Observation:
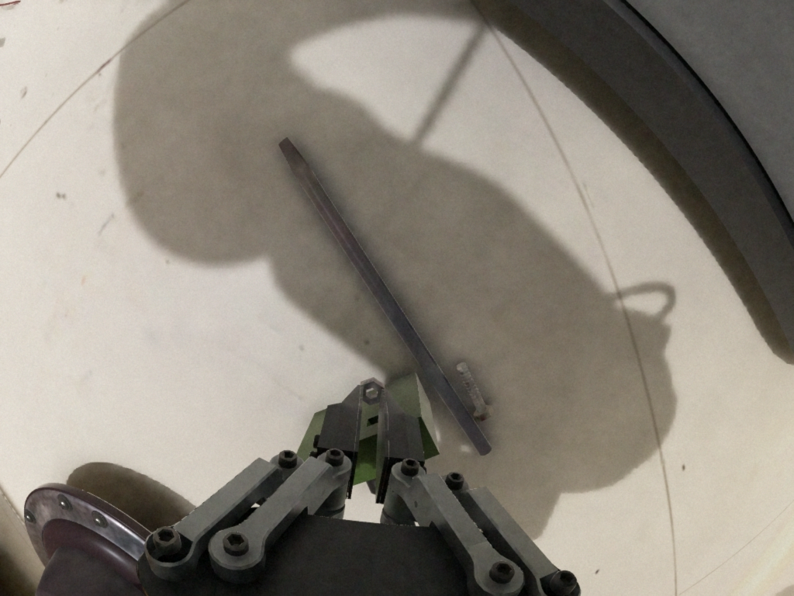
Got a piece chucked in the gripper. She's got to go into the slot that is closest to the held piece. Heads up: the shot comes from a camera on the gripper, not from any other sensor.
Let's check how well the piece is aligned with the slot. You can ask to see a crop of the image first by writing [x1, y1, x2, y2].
[320, 350, 420, 450]
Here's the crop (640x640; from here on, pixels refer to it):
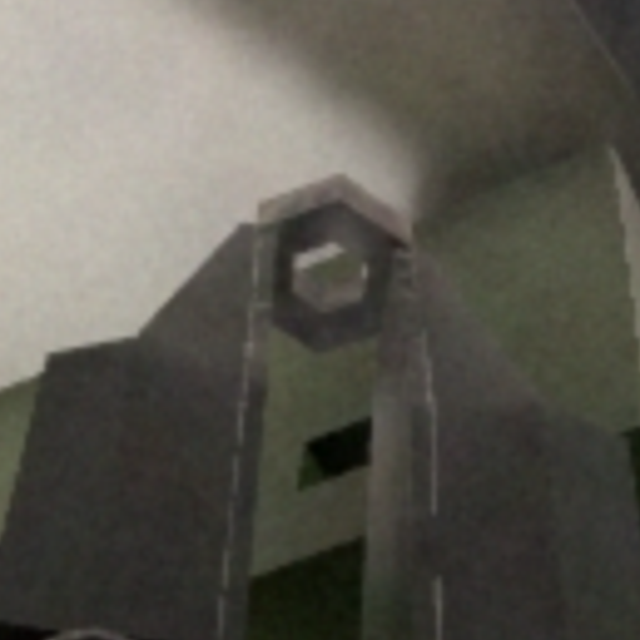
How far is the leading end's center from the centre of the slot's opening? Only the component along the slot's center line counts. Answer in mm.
7 mm
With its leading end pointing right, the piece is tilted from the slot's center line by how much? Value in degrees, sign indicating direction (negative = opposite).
-1
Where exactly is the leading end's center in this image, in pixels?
(359, 326)
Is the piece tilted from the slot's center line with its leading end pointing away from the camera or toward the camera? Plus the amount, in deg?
away, 7°
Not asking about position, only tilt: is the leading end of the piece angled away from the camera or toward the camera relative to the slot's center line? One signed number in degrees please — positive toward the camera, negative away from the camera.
-7
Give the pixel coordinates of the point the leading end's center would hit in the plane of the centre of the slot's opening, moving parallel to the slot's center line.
(403, 411)
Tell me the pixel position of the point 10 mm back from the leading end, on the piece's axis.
(302, 209)
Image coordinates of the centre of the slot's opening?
(406, 425)
